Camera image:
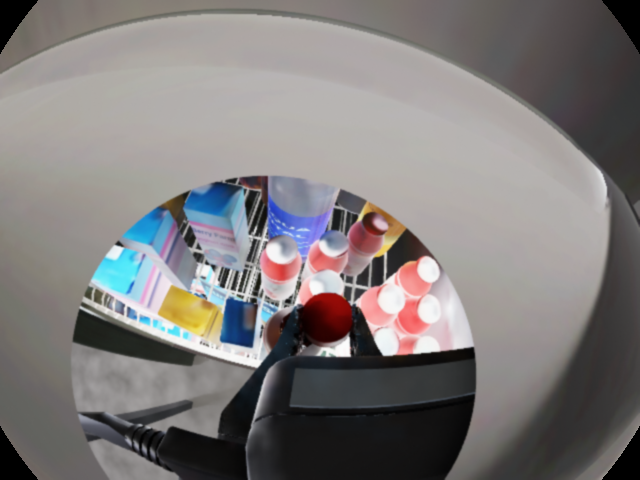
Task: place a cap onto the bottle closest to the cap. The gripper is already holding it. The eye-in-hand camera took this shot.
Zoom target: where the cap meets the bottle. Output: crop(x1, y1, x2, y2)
crop(230, 220, 390, 380)
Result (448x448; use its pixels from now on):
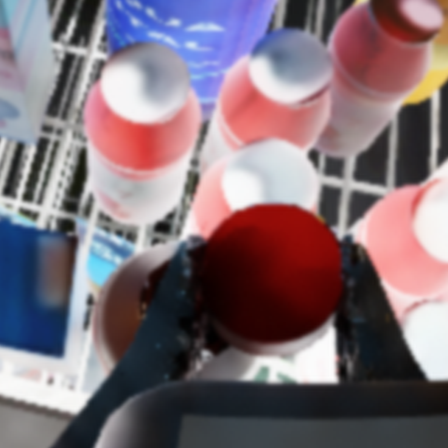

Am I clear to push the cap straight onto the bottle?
No. Swing the cap's top 11° right, pivoting on its bottom. Move the cap 14.8 mm left and 1.0 mm toward the bottom of the picture. Then push it straight on.

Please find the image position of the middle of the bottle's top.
(196, 299)

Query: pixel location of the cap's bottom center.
(271, 286)

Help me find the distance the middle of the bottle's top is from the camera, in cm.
16.6 cm

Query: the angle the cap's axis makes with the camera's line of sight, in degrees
11

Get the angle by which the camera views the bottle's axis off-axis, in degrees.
12

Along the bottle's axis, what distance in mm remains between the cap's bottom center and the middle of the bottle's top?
Hard to tell when looking along the axis: probably 5 to 23 mm. A side view would settle it.

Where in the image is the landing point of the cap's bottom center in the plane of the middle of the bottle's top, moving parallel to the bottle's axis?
(260, 297)

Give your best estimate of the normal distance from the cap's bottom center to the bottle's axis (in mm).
14.8
